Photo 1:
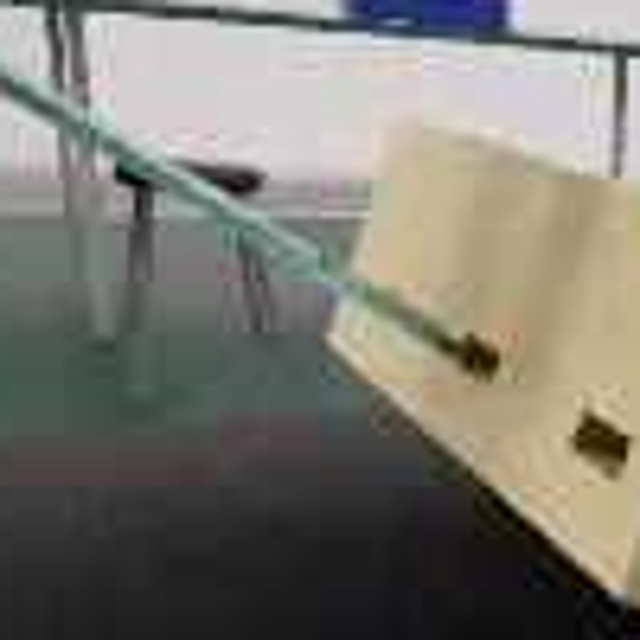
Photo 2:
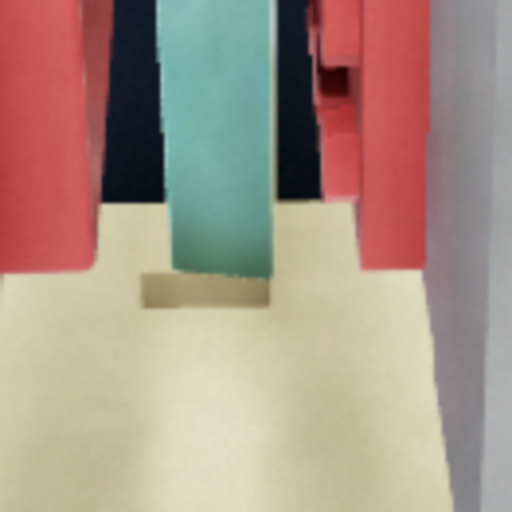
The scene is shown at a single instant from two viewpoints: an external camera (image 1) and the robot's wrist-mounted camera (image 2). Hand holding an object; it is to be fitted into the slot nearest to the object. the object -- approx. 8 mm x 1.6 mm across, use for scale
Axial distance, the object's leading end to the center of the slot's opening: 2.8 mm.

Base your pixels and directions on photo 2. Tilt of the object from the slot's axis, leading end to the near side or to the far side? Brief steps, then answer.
Leading end at [223, 267]
20 mm back along its center line: [218, 104]
If it were straight, that would be at [216, 54]
The difference has a component of 42.7 px to the near side
At about 8.43 px/mm, that's 42.7 / 8.43 = 5.1 mm
Its rear end leans asin(5.1 / 20) = 15° that way, so its leading end points to the far side
Final answer: far side
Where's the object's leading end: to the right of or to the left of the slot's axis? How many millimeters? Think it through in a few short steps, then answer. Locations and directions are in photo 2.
Leading end at [223, 267], slot at [204, 289]
Gap along the axis ≈ 2.8 mm
Pushed straight in, it lands at [224, 295]
Its miss has a component of 19.2 px right
Scale that way ≈ 12.66 px/mm
Offset = 19.2 / 12.66 = 1.5 mm
Final answer: right, 1.5 mm
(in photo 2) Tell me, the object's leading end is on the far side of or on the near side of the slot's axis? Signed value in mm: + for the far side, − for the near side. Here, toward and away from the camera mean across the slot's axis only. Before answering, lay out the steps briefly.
Photo 2: leading end at [223, 267], slot at [204, 289]
Photo 1: leading end at [450, 344], slot at [477, 360]
Let g be the gap along the axis, d the offset away from photo 2's camera, and s the offset to the right in photo 2
s ≈ 1.5 mm
In photo 2 it looks 1.6 mm out along the axis: 0.74 g + 0.67 d = 1.6
In photo 1 it looks -0.9 mm across the axis (down is positive): 1.0 d - 0.09 s = -0.9
Solving: g = 2.9 mm, d = -0.8 mm
Final answer: -0.8
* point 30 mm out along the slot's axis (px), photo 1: [177, 277]
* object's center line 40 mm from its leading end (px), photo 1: [65, 114]
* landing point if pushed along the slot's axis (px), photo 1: [474, 351]
